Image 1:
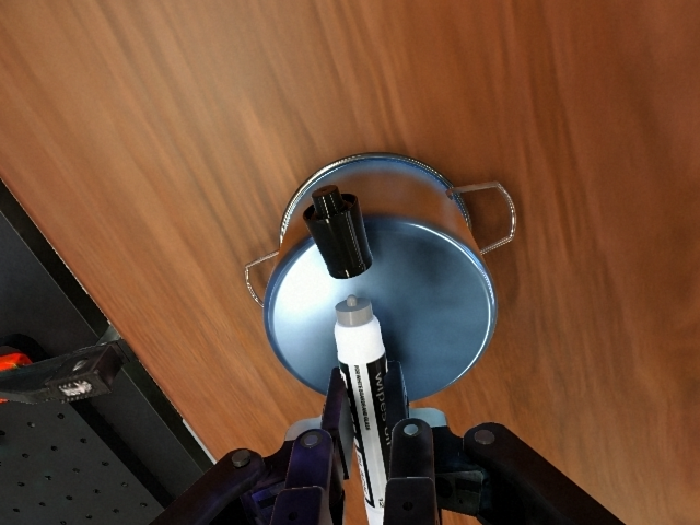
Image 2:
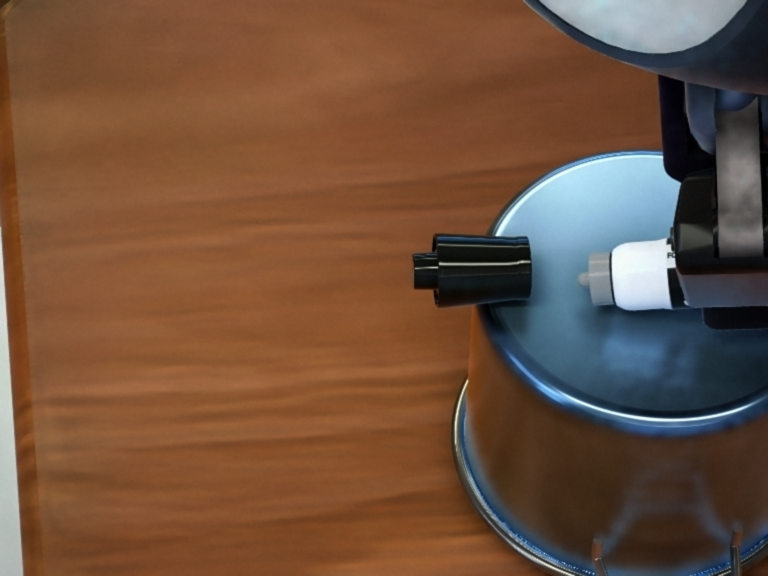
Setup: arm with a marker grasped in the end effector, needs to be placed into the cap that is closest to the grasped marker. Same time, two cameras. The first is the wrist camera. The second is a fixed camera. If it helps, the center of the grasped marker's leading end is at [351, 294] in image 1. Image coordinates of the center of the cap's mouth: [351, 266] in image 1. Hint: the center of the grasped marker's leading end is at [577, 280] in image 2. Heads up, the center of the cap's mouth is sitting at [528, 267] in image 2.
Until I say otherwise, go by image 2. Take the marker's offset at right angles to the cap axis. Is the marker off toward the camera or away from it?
toward

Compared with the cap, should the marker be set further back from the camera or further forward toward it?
Further back

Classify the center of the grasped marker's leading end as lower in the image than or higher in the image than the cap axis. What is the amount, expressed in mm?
4 mm lower

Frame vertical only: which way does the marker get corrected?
Toward the top
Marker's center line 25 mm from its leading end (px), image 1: [362, 357]
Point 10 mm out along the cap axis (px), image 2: [568, 266]
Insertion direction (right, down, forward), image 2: [-1.00, 0.03, -0.07]
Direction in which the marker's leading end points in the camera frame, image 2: [-0.98, 0.07, 0.18]
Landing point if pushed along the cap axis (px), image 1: [341, 267]
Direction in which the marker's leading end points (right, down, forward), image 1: [-0.16, -0.94, -0.28]
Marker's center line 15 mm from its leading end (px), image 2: [638, 276]

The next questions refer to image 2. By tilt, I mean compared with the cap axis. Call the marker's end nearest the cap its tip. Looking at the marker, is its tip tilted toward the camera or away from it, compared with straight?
away

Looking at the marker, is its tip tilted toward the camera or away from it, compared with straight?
away
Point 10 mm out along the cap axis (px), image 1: [359, 290]

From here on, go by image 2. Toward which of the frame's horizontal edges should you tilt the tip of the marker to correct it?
Toward the top edge
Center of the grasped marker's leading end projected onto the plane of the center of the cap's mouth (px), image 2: [529, 282]
